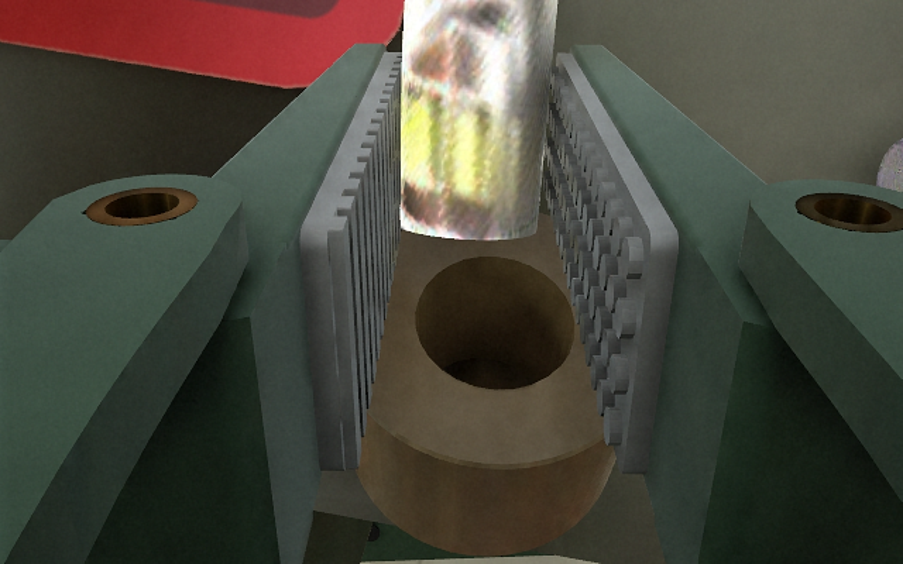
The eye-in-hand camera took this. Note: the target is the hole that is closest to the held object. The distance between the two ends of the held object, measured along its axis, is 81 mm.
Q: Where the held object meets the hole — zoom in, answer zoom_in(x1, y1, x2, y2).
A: zoom_in(170, 0, 720, 550)
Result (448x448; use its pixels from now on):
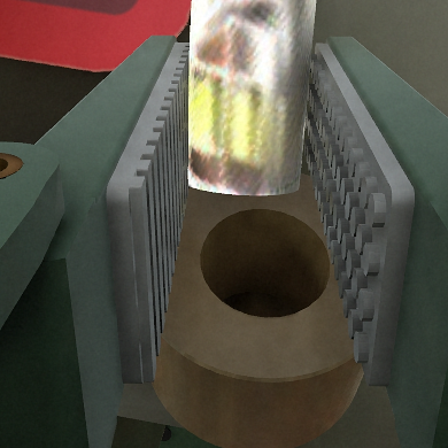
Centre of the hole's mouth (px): [264, 259]
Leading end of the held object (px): [241, 185]
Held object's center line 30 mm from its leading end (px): [252, 5]
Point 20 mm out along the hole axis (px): [272, 194]
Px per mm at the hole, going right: 4.9
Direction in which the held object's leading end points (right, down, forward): [-0.06, 0.97, 0.23]
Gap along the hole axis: 22.4 mm
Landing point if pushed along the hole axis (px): [236, 259]
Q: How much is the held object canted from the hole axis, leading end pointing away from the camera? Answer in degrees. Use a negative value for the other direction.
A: -38
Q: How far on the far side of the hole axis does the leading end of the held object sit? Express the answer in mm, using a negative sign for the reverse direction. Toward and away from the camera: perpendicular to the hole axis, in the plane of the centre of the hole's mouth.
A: -0.7
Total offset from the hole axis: 5.7 mm
